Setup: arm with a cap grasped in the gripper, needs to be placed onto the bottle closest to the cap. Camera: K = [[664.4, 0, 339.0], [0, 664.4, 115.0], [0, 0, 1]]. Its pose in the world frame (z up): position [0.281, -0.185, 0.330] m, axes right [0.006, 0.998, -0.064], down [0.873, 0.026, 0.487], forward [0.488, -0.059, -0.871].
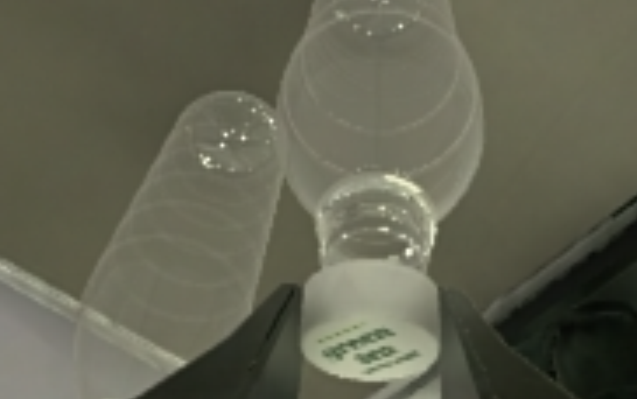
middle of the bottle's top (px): (374, 267)
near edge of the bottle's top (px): (375, 226)
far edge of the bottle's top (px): (373, 306)
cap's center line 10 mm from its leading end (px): (369, 340)
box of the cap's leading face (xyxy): [302, 259, 439, 331]
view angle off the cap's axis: 59°
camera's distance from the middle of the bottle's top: 16.4 cm
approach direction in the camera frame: [0.06, -0.49, 0.87]
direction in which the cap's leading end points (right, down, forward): [0.05, -0.69, 0.72]
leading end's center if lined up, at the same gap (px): (373, 305)
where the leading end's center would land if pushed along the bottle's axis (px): (371, 260)
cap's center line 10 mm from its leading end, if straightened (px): (369, 332)
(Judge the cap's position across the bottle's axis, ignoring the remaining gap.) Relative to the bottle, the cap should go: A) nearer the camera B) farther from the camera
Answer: B
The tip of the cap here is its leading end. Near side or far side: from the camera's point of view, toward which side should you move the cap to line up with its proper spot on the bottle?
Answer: Far side
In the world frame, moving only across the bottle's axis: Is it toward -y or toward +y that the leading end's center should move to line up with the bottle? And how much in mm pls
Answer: 0.7 mm +y
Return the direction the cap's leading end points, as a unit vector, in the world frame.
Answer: [-0.25, -0.01, -0.97]
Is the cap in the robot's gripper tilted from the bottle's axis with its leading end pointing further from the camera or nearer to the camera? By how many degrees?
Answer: 15° nearer
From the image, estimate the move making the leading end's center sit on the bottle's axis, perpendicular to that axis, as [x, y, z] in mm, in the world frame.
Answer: [2.2, 0.7, 0.0]
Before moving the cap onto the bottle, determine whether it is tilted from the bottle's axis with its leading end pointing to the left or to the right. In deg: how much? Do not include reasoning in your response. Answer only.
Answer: 1° left
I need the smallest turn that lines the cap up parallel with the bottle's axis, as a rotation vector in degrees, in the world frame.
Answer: [1, -15, 0]
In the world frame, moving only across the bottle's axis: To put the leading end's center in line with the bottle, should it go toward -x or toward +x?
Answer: +x
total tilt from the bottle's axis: 15°
